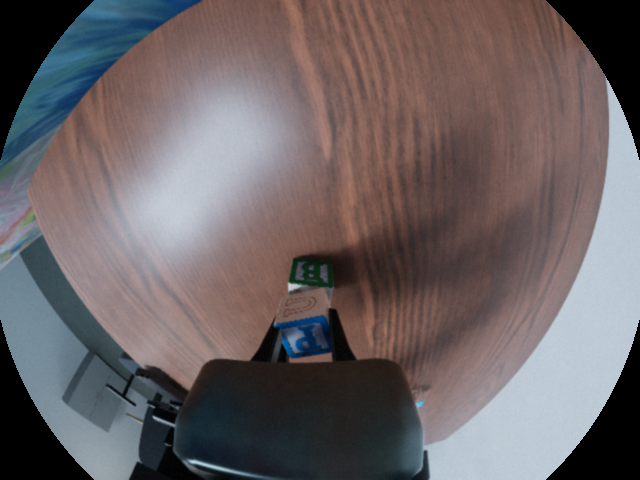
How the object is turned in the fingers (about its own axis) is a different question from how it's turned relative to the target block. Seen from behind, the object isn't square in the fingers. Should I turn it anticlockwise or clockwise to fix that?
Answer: clockwise

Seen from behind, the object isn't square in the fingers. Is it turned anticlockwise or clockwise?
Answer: anticlockwise

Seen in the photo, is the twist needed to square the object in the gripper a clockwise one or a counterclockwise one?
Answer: It's a clockwise twist.

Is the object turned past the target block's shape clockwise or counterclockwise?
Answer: counterclockwise

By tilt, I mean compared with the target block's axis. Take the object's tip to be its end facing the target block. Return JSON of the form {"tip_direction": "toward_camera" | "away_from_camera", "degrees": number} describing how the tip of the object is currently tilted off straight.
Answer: {"tip_direction": "away_from_camera", "degrees": 10}

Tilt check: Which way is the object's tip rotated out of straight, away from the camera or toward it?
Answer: The tip is rotated 10° away from the camera.

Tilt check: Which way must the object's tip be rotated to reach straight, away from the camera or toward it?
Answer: The tip must be rotated 10° toward the camera.

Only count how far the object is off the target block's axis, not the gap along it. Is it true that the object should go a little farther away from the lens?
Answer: No

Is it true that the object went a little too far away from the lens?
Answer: Yes
